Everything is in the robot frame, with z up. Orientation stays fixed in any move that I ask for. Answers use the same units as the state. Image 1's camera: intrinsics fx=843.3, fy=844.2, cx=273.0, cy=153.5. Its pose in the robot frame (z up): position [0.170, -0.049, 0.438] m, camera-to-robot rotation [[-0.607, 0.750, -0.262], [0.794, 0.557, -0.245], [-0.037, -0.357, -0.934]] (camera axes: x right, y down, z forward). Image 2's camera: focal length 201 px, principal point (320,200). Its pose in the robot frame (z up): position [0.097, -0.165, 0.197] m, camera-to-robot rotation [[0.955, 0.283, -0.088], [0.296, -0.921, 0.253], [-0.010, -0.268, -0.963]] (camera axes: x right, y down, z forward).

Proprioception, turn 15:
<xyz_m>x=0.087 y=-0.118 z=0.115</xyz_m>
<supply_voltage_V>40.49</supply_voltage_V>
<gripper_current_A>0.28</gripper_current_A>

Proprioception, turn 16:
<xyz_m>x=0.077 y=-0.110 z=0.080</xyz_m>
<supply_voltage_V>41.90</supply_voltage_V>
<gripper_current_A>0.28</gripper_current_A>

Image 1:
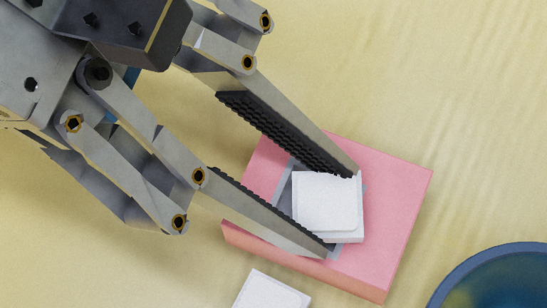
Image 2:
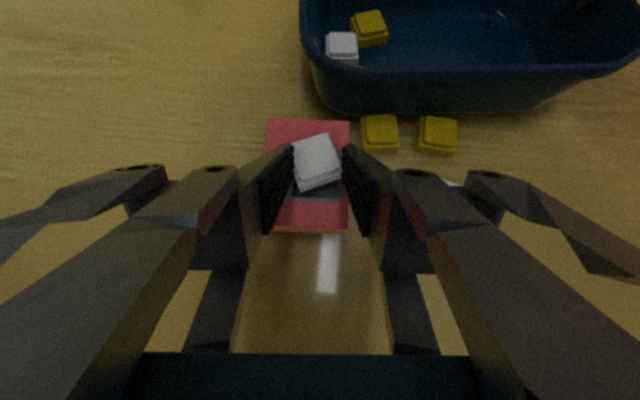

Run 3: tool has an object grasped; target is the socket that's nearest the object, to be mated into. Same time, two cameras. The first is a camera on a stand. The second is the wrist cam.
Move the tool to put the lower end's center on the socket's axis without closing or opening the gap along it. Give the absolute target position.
x=0.079 y=-0.116 z=0.080

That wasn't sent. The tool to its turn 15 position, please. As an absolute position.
x=0.087 y=-0.118 z=0.115
